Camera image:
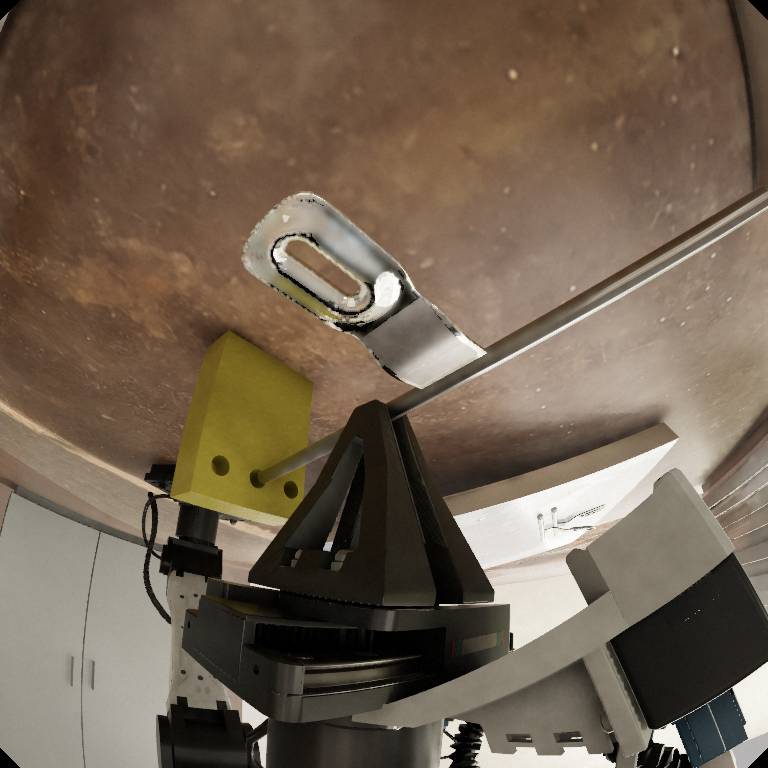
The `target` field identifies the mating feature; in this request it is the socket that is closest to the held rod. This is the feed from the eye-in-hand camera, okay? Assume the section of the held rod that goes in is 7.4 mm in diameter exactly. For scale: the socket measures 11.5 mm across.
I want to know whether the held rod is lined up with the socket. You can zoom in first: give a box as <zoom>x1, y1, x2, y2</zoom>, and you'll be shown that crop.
<zoom>220, 420, 320, 520</zoom>
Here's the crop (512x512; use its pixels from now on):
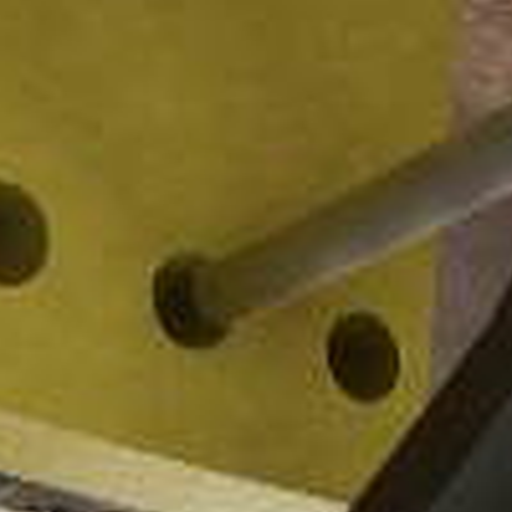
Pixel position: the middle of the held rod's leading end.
(216, 296)
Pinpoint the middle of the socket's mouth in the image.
(193, 301)
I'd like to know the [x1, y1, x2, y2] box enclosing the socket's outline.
[151, 251, 234, 351]
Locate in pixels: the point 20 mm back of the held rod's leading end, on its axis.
(311, 248)
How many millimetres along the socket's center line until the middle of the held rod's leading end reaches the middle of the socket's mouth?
4.8 mm
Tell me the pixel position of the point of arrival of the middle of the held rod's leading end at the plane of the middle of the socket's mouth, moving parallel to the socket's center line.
(193, 303)
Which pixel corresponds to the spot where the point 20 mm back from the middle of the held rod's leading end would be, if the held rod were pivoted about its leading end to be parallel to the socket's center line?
(326, 266)
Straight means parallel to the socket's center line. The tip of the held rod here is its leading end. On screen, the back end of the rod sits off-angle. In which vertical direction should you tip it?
Down
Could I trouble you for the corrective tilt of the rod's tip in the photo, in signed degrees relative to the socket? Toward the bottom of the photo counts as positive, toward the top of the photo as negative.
-6°
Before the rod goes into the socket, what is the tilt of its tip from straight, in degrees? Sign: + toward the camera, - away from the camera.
-3°
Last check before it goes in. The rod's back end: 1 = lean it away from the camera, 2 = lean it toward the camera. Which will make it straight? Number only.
1
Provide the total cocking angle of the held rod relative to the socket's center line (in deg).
7
